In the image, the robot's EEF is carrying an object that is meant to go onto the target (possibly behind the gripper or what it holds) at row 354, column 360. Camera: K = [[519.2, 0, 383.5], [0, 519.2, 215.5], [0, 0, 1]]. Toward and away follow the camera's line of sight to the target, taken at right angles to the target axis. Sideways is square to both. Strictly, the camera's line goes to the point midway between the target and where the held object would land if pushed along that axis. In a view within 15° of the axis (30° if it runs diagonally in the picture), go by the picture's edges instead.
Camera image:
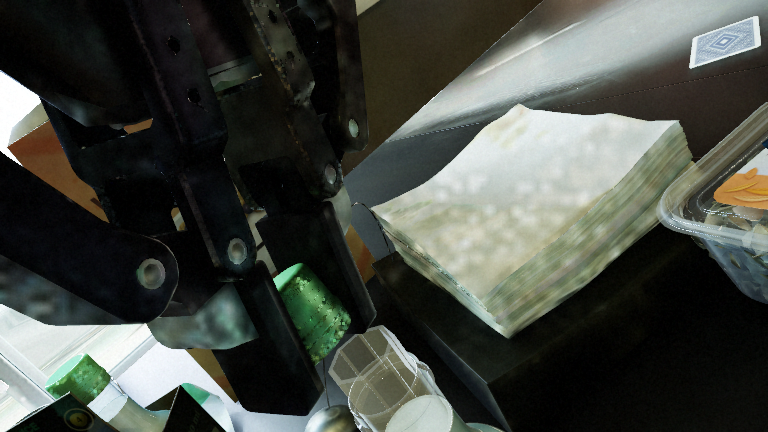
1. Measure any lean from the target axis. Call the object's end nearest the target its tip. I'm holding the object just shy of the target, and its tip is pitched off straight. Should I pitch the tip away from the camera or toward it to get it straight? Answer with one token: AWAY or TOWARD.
AWAY

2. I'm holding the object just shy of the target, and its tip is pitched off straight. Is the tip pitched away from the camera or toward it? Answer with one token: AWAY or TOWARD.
TOWARD

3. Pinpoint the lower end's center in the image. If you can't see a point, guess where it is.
(314, 348)

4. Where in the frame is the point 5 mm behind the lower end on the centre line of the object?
(302, 334)

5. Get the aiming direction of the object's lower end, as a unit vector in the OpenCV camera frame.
[0.62, 0.77, 0.17]

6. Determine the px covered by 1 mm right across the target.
3.8

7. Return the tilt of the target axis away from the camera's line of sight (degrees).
58

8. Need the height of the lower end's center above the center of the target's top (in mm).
8.9

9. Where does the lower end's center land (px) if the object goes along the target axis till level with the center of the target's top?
(333, 370)

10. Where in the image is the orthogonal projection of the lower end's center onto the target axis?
(343, 330)

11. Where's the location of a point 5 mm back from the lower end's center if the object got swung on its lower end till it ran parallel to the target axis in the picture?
(304, 334)
